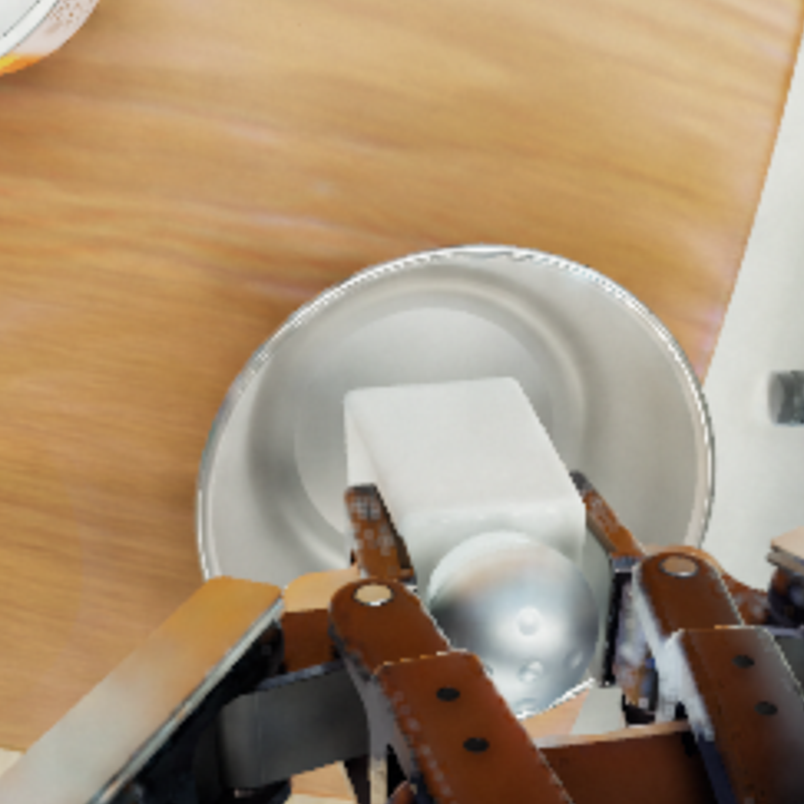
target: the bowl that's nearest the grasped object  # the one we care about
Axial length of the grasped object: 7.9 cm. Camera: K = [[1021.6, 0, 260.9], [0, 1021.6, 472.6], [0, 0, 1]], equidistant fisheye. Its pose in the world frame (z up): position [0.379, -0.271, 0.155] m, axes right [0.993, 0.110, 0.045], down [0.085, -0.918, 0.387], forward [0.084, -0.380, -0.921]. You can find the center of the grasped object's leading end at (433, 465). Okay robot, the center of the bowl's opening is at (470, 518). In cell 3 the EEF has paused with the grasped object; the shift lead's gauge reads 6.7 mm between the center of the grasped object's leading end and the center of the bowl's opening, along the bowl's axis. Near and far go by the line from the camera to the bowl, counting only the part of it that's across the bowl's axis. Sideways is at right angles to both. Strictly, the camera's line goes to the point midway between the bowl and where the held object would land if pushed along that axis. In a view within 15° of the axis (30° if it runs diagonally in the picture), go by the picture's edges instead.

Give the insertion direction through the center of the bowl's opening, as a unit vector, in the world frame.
[0.00, 0.00, -1.00]

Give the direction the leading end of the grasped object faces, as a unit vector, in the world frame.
[0.03, -0.03, -1.00]

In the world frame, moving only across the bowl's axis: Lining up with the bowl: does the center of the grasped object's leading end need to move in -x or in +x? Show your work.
Move right ≈ 1.5 mm, along [0.81, 0.59, 0.00]
Move away from the camera ≈ 18.6 mm, along [0.59, -0.81, 0.00]
x: 1.5 × 0.81 + 18.6 × 0.59 = 12.2 mm
=> +x

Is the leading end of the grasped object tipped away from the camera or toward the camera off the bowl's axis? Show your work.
If it were straight, the grasped object would be seen about 25° from end-on
It's seen about 23° from end-on
Its tail end leans 25 - 23 = 2° toward the camera, so its leading end points away from the camera
=> Away

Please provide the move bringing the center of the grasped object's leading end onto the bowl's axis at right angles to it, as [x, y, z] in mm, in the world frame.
[12.2, -14.1, 0.0]

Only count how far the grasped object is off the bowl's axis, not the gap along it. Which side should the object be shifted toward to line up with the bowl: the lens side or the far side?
the far side

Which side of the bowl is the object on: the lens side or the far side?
the lens side

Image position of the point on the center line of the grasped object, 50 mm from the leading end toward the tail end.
(486, 575)

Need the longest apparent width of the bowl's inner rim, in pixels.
513 px

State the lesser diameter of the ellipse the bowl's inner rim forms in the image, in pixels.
453 px

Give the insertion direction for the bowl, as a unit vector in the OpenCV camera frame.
[-0.05, -0.39, 0.92]

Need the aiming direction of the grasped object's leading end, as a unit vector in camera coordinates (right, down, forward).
[-0.01, -0.36, 0.93]

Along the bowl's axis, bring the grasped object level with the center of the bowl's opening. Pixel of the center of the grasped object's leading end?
(427, 453)

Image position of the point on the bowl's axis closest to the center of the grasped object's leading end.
(477, 531)

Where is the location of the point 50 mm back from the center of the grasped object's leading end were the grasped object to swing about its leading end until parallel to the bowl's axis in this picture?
(494, 583)
